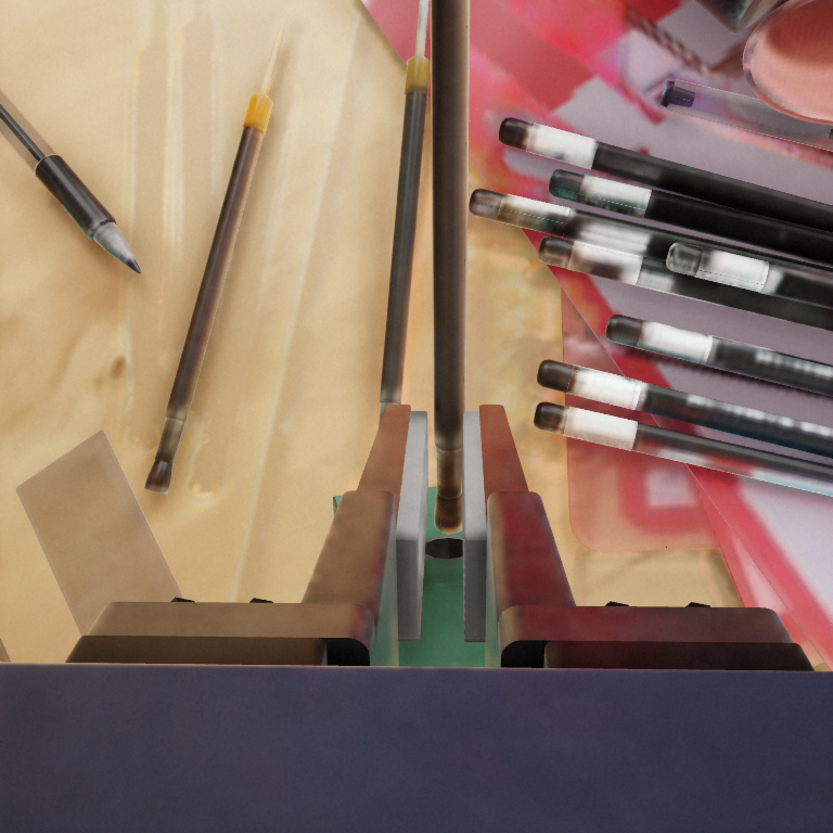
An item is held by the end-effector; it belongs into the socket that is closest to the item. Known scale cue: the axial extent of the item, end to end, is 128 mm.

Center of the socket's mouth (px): [447, 548]
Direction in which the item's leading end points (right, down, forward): [0.02, 0.85, 0.52]
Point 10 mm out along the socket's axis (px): [446, 499]
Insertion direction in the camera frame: [0.02, 0.96, 0.29]
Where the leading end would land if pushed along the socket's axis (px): [449, 543]
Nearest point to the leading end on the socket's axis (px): [447, 529]
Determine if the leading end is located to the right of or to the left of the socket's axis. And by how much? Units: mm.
Right, 0.5 mm
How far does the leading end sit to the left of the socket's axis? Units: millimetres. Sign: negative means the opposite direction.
-0.5
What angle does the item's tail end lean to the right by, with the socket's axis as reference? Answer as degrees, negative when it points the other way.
1
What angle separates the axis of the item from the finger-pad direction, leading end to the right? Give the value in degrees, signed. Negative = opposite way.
0
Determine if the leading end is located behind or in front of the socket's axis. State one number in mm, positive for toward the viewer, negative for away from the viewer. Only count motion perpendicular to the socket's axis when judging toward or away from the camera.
-2.0
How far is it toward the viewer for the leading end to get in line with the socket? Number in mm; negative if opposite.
2.0
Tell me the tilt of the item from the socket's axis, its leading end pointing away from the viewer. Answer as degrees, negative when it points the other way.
14
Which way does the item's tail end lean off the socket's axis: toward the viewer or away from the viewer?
Toward
